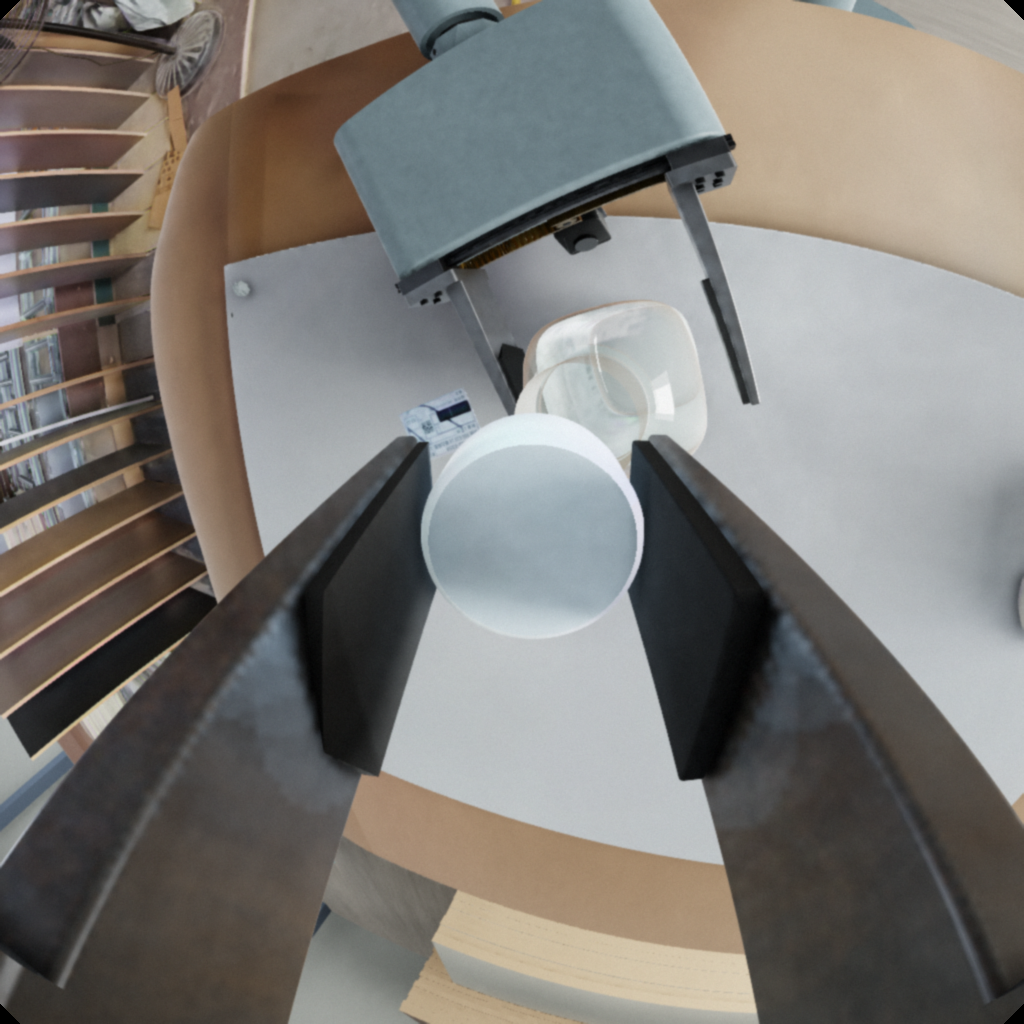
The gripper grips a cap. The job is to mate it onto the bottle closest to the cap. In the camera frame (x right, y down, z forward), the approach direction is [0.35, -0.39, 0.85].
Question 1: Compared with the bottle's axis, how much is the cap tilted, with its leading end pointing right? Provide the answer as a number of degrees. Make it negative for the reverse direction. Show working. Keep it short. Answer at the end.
Leading end at (533, 505)
20 mm back along its center line: (532, 547)
If it were straight, that would be at (495, 550)
The difference has a component of 35.8 px right
At about 5.83 px/mm, that's 35.8 / 5.83 = 6.1 mm
Its tail end leans asin(6.1 / 20) = 18° that way, so its leading end points left
Answer: -18
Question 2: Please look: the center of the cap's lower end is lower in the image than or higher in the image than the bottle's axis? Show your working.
Leading end at (533, 505), bottle at (575, 427)
Gap along the axis ≈ 32.1 mm
Pushed straight on, it lands at (572, 459)
Its miss has a component of 32.2 px down in the image
Scale that way ≈ 3.76 px/mm
Offset = 32.2 / 3.76 = 8.6 mm
Answer: lower
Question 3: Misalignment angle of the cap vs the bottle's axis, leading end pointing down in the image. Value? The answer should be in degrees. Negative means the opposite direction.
+4
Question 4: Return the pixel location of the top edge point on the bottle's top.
(577, 362)
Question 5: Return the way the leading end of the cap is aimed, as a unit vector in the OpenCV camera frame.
[0.05, -0.35, 0.94]
